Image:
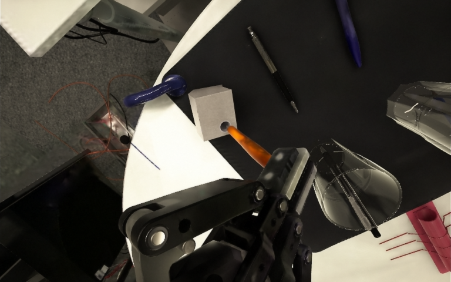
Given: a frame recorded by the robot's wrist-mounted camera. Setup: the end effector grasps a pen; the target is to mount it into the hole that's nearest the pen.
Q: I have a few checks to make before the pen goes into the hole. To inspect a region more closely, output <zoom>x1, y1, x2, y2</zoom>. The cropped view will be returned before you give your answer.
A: <zoom>170, 80, 270, 180</zoom>
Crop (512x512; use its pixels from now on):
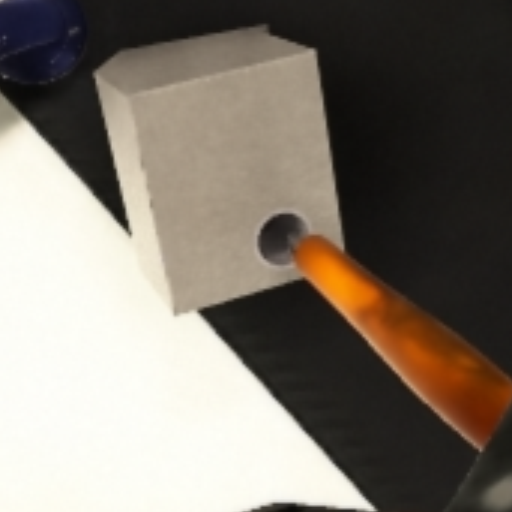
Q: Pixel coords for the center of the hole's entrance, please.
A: [283, 239]
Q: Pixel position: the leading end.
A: [292, 236]
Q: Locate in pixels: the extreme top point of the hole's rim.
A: [283, 212]
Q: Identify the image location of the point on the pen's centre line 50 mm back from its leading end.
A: [362, 297]
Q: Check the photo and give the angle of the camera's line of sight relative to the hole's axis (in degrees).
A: 27°
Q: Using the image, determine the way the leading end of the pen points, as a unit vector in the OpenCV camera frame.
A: [-0.28, -0.31, 0.91]
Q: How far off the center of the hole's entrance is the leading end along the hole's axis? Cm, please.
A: 0.30 cm
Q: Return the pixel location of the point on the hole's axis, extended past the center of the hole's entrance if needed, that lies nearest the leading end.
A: [288, 242]
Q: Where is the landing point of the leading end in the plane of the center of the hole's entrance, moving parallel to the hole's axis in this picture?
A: [287, 232]
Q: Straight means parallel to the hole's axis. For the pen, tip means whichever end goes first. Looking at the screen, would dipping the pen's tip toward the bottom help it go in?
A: No
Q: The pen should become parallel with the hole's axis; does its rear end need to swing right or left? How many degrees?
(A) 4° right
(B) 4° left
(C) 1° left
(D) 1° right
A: A
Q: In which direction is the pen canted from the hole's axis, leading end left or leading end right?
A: right
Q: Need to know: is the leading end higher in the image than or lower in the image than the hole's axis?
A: higher
